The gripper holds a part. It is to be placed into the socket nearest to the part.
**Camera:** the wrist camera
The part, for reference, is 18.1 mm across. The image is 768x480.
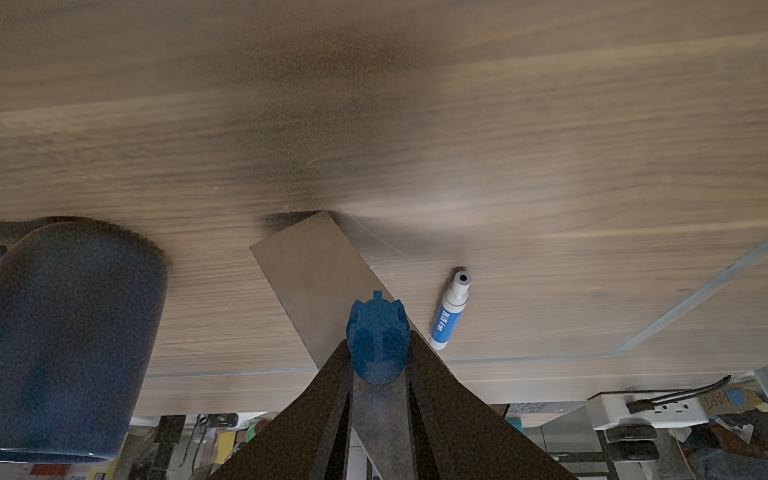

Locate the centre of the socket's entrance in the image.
(379, 359)
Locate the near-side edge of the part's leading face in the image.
(378, 384)
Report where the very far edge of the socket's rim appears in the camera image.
(379, 335)
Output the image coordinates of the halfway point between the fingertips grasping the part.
(379, 349)
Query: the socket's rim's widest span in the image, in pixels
51
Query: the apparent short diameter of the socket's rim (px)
50
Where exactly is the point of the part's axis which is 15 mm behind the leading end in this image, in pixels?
(378, 336)
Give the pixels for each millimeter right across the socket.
2.6
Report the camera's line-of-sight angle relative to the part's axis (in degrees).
21
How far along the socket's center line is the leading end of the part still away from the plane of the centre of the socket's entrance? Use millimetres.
24 mm
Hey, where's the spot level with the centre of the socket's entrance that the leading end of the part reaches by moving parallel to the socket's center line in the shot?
(378, 376)
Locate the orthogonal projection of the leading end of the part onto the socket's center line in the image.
(379, 337)
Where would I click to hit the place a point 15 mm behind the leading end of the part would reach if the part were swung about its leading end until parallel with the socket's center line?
(378, 340)
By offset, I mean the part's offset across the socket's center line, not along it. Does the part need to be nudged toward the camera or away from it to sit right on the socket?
Away from it
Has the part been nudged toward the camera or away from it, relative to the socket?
Toward it
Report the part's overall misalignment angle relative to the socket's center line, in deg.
4
